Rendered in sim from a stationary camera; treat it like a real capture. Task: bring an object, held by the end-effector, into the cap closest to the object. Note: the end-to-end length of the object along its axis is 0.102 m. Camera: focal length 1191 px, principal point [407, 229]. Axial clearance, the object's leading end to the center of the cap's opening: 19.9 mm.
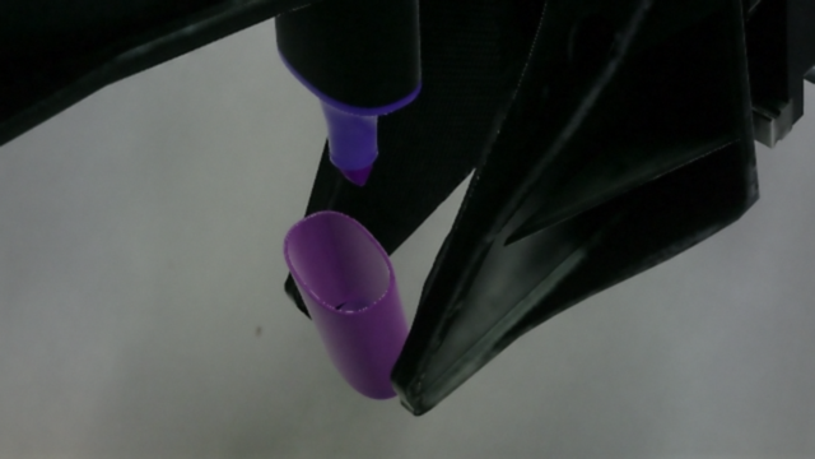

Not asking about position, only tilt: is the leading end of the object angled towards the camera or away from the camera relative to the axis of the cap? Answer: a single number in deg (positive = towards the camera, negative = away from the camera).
1

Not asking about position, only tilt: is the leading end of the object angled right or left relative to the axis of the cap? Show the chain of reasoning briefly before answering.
Leading end at [355, 183]
30 mm back along its center line: [345, 41]
If it were straight, that would be at [313, 53]
The difference has a component of 34.2 px right
At about 6.57 px/mm, that's 34.2 / 6.57 = 5.2 mm
Its back end leans asin(5.2 / 30) = 10° that way, so its leading end points left
Answer: Left

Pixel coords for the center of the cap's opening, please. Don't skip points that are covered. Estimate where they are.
[337, 260]

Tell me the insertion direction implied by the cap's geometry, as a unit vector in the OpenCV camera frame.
[0.18, 0.63, 0.76]

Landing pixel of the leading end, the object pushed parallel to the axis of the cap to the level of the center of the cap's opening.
[377, 255]

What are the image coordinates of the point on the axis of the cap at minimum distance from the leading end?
[311, 189]
